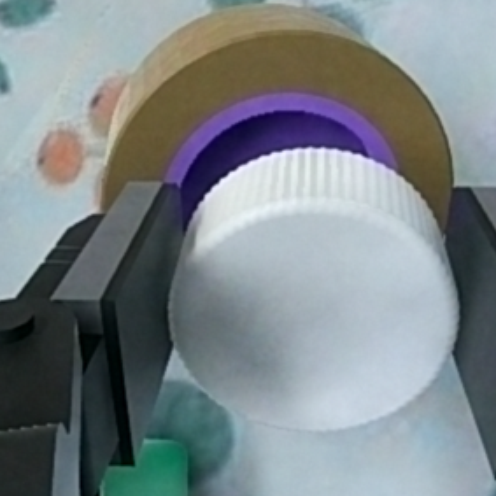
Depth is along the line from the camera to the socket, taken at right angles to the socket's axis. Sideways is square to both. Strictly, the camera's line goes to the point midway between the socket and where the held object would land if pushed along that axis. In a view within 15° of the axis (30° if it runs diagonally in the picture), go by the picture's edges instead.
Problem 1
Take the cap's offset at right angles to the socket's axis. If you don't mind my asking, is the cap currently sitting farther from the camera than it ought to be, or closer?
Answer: closer

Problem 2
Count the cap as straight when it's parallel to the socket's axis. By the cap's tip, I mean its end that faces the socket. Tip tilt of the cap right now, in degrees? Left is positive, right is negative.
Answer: -12°

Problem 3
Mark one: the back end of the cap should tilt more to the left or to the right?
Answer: right

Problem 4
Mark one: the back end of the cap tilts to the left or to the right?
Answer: left
